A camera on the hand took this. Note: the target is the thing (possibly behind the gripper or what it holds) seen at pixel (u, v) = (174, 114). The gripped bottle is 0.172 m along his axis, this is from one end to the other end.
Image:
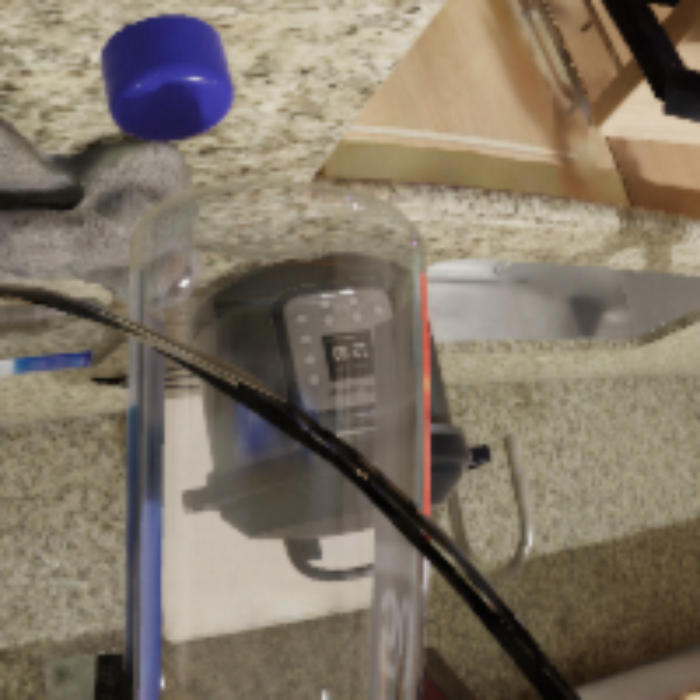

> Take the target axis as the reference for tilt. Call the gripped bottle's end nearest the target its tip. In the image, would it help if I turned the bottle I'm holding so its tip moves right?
No

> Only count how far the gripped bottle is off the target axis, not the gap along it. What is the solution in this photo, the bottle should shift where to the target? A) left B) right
A

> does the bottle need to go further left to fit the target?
yes

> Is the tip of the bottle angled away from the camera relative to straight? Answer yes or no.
no

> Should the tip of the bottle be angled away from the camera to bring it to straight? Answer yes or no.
yes
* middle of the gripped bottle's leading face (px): (273,221)
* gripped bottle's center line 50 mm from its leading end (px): (275,443)
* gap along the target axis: 34.0 mm
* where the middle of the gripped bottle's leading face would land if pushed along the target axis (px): (244,101)
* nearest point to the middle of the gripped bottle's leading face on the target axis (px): (199,235)
